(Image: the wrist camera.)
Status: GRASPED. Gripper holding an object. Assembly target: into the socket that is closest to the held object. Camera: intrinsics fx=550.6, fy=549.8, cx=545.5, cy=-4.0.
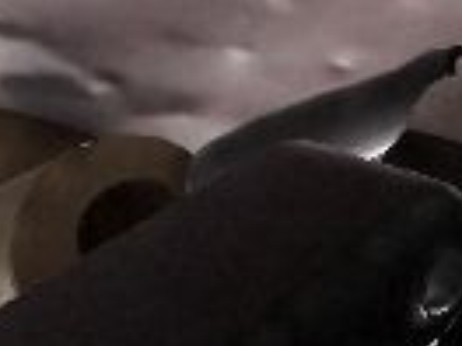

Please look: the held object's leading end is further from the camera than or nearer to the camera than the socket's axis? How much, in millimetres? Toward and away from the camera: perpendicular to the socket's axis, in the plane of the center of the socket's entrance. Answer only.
further, 8 mm
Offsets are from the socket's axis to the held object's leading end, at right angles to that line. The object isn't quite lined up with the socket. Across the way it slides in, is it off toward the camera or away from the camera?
away
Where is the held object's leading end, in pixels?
(205, 183)
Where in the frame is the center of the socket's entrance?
(133, 228)
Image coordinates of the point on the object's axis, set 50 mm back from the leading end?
(366, 116)
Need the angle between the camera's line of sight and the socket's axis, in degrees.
30°
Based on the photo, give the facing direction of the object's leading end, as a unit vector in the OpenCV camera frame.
[-0.86, 0.38, 0.34]
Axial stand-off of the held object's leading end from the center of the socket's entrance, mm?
15 mm
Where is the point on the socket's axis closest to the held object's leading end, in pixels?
(176, 212)
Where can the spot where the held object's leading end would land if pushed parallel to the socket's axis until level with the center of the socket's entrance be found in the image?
(164, 200)
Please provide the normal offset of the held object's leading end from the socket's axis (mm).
9 mm
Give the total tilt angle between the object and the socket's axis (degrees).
1°
